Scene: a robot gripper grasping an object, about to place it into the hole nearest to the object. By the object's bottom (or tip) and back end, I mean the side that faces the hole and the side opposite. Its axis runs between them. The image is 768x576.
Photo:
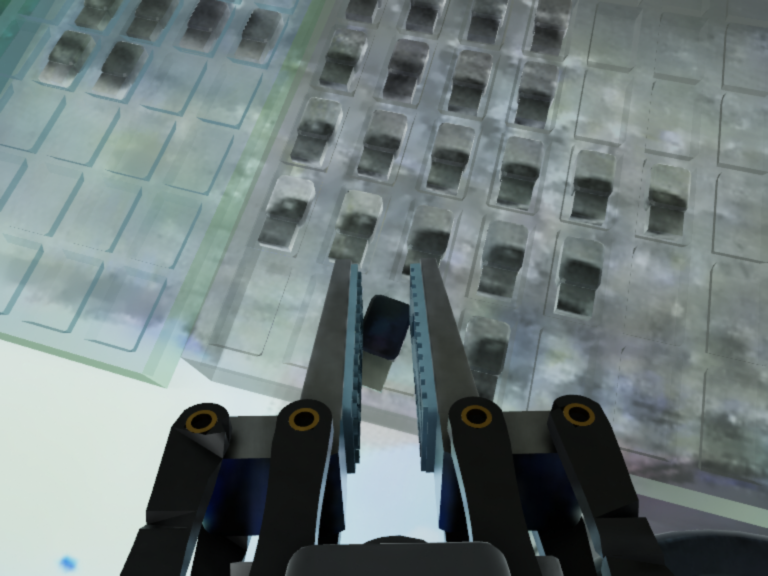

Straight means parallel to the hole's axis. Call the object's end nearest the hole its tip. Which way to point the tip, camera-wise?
Toward the camera.

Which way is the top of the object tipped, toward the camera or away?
toward

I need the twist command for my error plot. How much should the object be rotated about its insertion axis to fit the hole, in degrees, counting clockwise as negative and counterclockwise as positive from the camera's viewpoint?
5°

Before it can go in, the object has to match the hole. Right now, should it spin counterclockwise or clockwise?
counterclockwise

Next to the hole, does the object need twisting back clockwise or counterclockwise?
counterclockwise

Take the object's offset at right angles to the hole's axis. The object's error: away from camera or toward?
Toward the camera.

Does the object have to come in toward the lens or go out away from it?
out

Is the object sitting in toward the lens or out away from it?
in

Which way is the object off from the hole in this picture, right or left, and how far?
Left, 7.2 mm

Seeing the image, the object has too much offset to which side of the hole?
The left

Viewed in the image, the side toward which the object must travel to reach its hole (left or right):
Right

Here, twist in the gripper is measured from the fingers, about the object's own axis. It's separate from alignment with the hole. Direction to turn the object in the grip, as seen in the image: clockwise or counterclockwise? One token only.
counterclockwise

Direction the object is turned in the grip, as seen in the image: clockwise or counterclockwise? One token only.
clockwise
